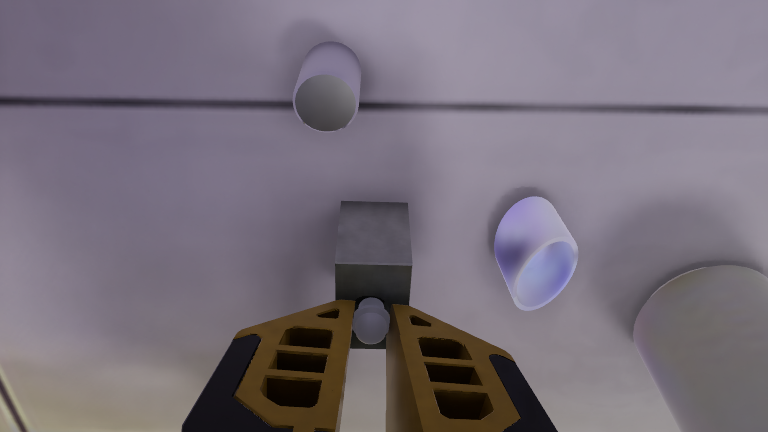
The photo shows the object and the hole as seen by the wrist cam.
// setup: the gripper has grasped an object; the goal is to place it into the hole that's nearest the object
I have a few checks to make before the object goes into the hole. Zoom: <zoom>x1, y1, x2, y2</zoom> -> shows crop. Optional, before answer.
<zoom>310, 270, 410, 370</zoom>
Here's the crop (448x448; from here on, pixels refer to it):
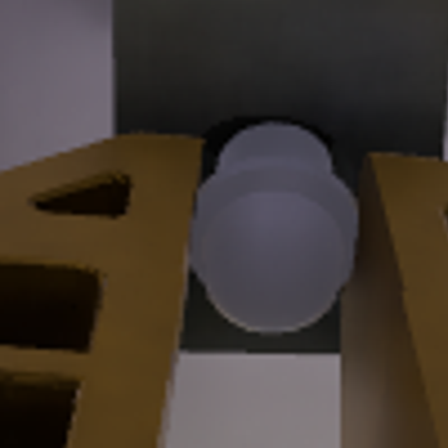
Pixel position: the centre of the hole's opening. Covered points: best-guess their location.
(264, 184)
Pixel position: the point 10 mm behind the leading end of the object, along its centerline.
(272, 268)
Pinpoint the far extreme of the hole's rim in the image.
(263, 251)
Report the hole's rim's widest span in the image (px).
182 px
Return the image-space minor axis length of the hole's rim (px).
135 px
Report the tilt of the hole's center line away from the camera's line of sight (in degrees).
43°
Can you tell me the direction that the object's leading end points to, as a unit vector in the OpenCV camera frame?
[-0.01, -0.45, 0.89]
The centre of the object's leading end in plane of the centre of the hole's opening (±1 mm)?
yes
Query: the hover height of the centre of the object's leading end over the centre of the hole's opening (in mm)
0.6 mm
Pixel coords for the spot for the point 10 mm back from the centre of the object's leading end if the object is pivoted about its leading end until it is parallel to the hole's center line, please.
(273, 283)
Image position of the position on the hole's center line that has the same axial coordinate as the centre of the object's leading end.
(264, 190)
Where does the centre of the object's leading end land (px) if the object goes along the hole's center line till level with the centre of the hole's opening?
(275, 164)
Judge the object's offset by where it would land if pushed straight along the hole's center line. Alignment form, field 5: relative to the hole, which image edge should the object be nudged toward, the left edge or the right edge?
Left edge
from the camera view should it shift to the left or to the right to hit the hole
to the left
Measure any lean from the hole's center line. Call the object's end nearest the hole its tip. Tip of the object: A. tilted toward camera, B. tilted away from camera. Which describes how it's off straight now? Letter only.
B
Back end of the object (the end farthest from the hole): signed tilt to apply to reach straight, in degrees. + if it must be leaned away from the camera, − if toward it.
7°
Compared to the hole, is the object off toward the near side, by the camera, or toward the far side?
Toward the near side, 1.7 mm.
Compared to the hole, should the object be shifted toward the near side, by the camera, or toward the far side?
Toward the far side, 1.7 mm.
